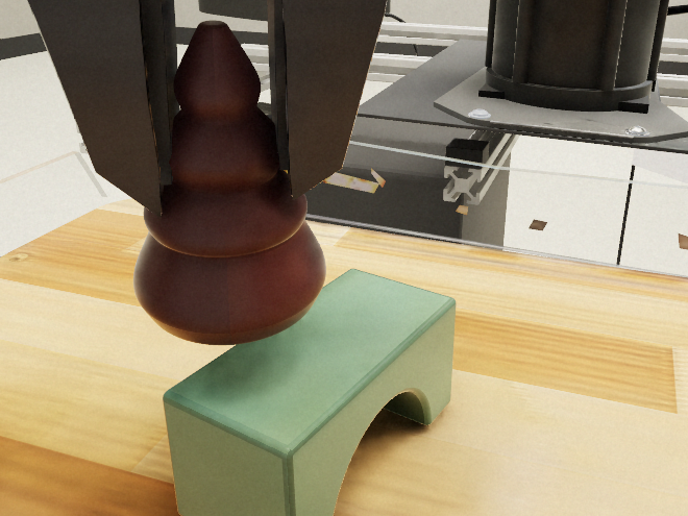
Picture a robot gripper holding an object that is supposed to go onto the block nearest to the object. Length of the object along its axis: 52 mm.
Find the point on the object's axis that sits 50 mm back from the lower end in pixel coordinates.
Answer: [213, 33]
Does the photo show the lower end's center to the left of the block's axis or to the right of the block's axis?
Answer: Left
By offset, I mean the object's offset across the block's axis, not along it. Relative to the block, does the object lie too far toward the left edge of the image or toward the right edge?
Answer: It lies too far toward the left edge.
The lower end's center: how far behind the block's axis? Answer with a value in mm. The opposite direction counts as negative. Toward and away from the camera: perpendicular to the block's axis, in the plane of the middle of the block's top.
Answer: -3.2
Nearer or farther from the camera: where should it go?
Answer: farther
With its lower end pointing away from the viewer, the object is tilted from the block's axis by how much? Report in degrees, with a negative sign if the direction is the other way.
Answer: +7.1
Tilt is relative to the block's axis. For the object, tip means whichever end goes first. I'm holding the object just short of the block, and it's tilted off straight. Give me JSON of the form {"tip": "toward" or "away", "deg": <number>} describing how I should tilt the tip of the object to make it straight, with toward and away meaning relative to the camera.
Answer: {"tip": "toward", "deg": 7.1}
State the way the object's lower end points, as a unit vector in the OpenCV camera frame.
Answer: [-0.05, 0.87, 0.49]
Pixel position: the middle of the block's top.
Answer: [326, 338]
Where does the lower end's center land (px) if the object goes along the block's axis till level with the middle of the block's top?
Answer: [239, 354]
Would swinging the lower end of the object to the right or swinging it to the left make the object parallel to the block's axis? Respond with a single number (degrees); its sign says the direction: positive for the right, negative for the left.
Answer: +0.6
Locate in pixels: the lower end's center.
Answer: [234, 298]
